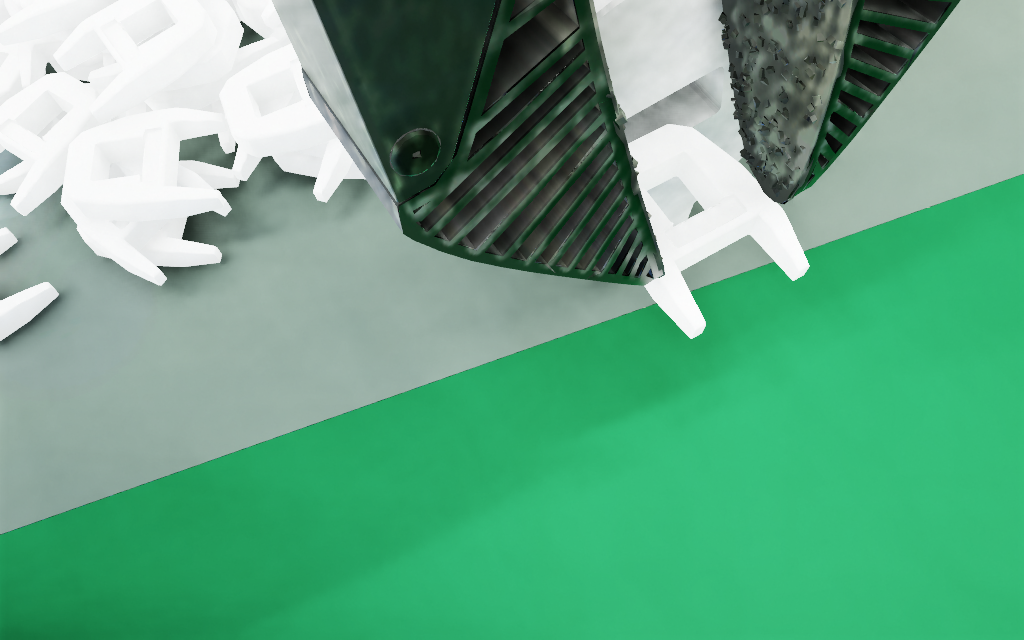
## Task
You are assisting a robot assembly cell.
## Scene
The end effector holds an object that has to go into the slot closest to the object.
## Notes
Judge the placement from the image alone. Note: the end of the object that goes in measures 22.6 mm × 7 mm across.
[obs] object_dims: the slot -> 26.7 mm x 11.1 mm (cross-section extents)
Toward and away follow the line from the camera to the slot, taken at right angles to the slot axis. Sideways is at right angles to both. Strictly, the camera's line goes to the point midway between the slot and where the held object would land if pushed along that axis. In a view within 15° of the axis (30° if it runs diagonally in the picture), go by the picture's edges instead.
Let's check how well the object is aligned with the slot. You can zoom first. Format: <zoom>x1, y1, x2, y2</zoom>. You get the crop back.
<zoom>410, 0, 830, 420</zoom>
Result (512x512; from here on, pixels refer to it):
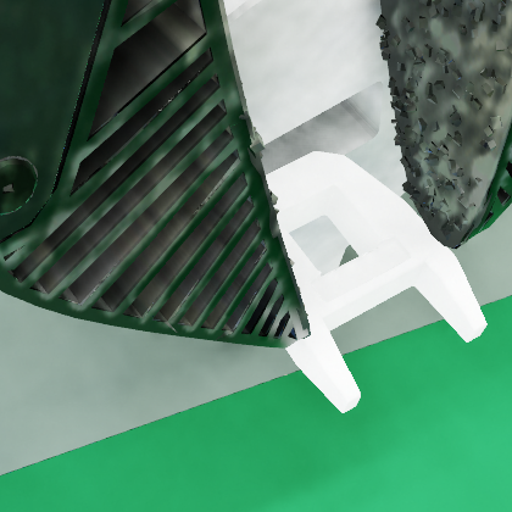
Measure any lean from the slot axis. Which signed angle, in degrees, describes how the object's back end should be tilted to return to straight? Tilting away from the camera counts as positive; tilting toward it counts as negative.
-6.8°
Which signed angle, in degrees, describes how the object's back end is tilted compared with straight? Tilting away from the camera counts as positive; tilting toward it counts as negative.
+6.8°
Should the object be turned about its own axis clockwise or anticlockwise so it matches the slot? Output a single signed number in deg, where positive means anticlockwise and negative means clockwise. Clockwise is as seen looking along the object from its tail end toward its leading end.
7.4
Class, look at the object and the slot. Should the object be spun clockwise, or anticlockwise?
anticlockwise
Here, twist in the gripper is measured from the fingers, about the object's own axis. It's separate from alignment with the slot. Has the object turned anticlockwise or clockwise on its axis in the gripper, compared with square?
clockwise
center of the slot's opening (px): [295, 155]
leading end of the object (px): [274, 181]
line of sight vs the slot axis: 58.7°
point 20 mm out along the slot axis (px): [390, 261]
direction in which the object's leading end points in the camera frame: [-0.52, -0.78, 0.35]
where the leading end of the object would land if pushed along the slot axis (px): [266, 171]
